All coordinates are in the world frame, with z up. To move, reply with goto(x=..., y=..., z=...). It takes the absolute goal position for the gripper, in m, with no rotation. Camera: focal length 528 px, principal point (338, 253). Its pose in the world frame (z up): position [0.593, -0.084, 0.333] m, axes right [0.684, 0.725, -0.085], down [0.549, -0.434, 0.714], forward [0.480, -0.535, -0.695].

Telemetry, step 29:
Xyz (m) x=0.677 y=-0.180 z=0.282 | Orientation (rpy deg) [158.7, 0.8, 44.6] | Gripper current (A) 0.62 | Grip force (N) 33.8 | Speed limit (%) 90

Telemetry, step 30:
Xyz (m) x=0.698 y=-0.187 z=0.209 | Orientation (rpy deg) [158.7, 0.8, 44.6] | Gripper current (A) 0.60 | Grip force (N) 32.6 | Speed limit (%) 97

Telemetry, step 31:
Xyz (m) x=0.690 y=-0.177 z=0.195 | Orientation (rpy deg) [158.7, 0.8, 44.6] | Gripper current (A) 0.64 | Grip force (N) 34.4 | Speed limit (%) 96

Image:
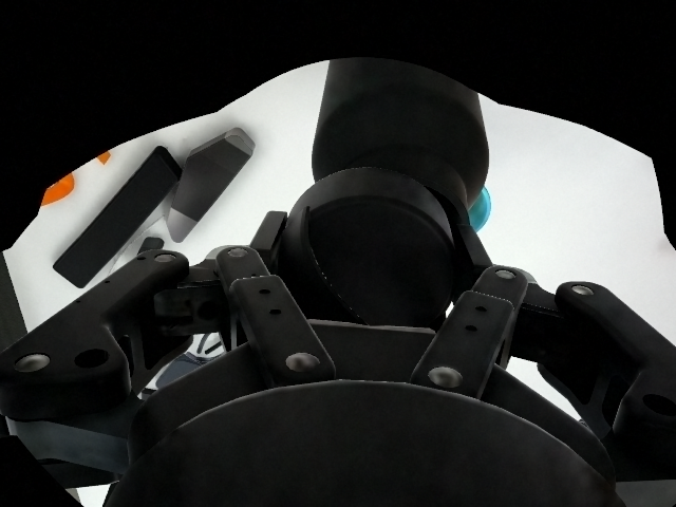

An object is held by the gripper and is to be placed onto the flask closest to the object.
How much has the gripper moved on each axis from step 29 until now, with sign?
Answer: x=0.013 y=0.003 z=-0.087
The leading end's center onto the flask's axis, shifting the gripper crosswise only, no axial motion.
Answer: goto(x=0.698, y=-0.169, z=0.195)
